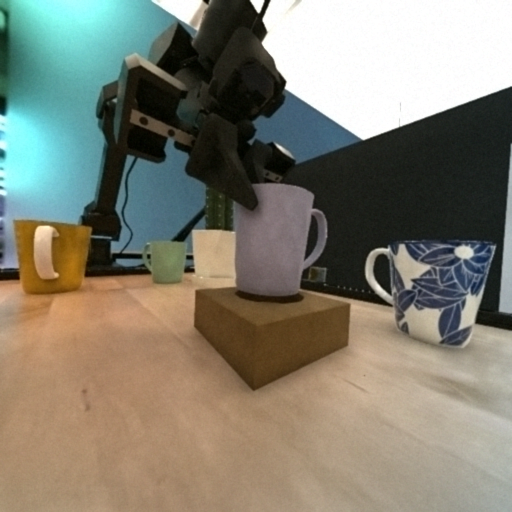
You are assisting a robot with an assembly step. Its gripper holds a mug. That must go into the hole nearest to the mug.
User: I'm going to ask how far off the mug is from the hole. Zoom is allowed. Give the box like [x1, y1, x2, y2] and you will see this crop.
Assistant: [190, 150, 380, 340]
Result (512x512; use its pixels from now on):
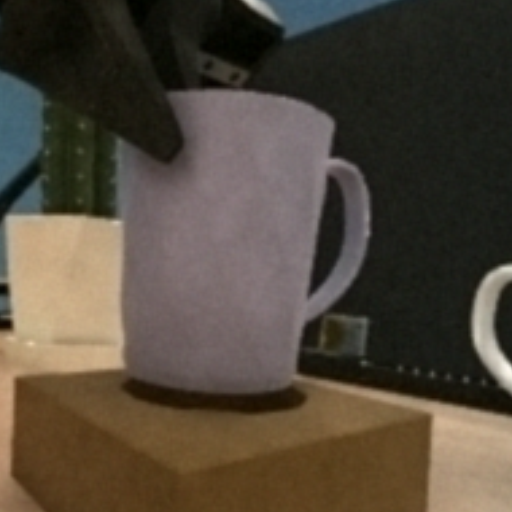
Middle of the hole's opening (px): (213, 389)
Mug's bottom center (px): (206, 372)
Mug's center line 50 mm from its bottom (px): (215, 251)
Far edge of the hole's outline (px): (213, 372)
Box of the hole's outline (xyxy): [121, 371, 307, 414]
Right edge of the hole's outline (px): (306, 395)
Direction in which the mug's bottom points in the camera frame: [-0.07, 1.00, 0.03]
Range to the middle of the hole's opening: 20.6 cm
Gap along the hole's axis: 5.2 mm
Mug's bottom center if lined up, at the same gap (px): (214, 376)
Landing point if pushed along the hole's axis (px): (206, 384)
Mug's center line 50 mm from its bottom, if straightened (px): (213, 251)
